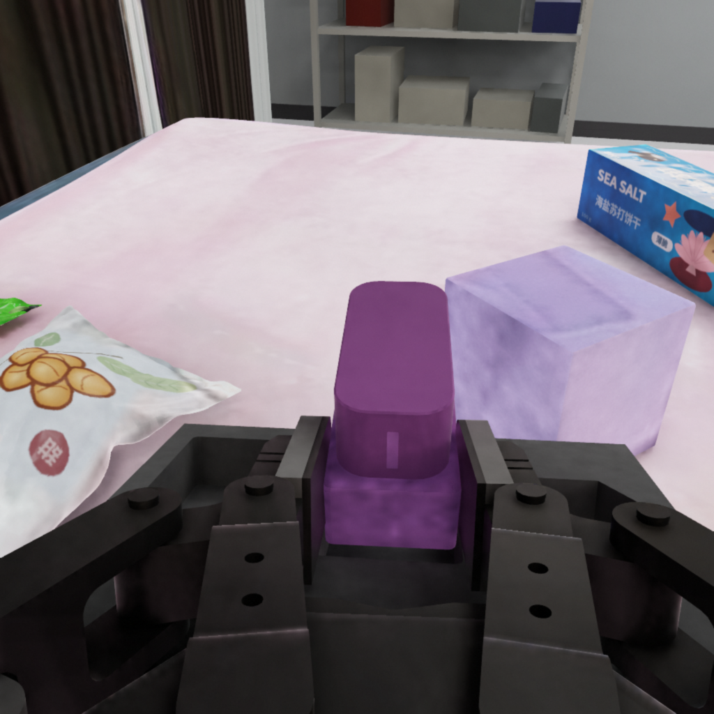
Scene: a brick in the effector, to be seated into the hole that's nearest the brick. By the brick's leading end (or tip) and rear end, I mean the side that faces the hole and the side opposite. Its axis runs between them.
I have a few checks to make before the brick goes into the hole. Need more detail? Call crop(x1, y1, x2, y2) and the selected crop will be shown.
crop(220, 260, 580, 620)
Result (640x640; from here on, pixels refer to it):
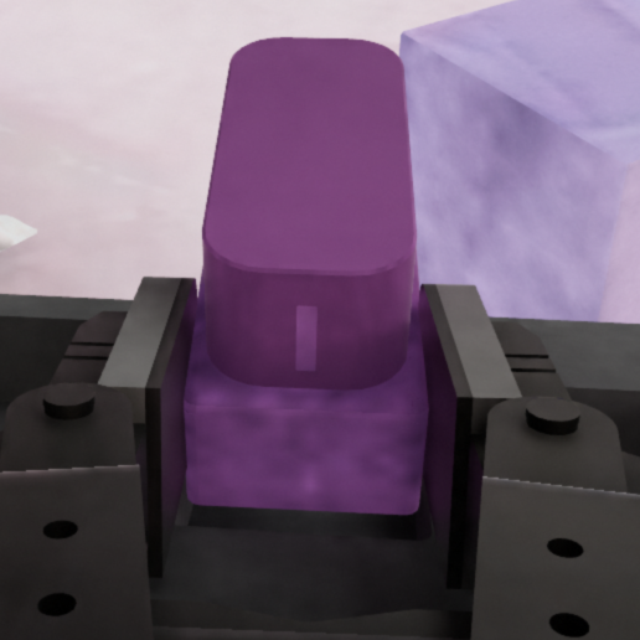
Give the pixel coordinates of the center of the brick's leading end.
[308, 344]
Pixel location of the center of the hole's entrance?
[305, 413]
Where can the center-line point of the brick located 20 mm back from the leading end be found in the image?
[310, 237]
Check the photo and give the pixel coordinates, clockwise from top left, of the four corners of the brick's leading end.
[225, 217], [401, 223], [419, 516], [185, 505]
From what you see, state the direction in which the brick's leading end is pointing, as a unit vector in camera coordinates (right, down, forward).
[0.01, 0.83, 0.56]
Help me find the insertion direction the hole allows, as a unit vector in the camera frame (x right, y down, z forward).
[-0.01, 0.97, 0.25]
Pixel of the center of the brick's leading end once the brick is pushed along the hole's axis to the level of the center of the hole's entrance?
[306, 412]
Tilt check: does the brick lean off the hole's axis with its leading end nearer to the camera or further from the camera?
further
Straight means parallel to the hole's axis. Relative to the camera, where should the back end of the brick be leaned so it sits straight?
Away from the camera
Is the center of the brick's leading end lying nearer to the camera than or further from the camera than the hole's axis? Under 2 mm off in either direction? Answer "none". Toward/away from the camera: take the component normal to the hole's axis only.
none
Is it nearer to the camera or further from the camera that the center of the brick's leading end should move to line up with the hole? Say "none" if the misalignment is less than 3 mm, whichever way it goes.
none
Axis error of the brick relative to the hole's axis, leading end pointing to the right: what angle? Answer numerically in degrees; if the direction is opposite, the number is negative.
0
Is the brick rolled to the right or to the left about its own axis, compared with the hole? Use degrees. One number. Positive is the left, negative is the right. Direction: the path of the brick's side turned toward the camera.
-1
